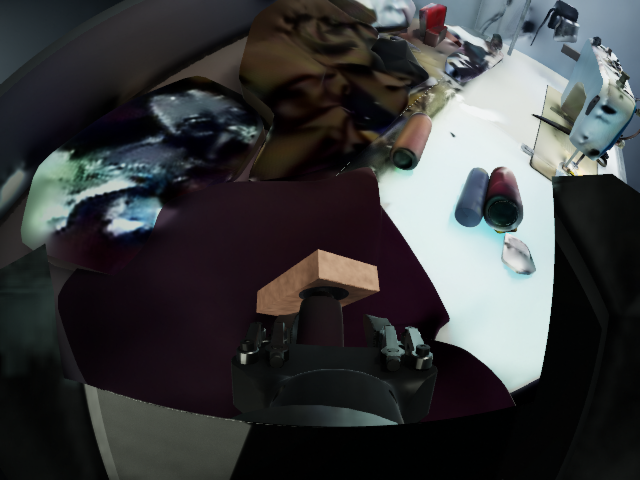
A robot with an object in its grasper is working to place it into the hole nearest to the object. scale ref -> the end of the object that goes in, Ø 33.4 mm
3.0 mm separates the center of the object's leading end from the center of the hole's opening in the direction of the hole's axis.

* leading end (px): [321, 296]
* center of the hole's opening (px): [323, 295]
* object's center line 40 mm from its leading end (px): [319, 342]
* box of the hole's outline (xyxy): [303, 287, 344, 301]
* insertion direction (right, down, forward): [-0.03, -0.87, 0.49]
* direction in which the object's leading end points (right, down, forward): [0.05, -0.75, 0.65]
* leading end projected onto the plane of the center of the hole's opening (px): [321, 292]
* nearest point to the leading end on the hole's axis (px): [323, 298]
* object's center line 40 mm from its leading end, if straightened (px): [323, 345]
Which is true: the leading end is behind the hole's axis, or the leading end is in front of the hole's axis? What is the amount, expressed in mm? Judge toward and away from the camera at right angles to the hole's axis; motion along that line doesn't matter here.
Can't tell exactly from this view: probably between 12.0 mm in front and 1.0 mm in front. I'd look again from closer, or from another side.
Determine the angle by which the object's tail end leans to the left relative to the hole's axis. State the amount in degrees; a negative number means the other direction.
4
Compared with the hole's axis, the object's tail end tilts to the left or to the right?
left
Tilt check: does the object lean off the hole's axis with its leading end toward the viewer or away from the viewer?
away
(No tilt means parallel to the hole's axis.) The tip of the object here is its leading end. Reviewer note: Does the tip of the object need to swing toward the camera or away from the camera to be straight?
The tip needs to swing 12° toward the camera.
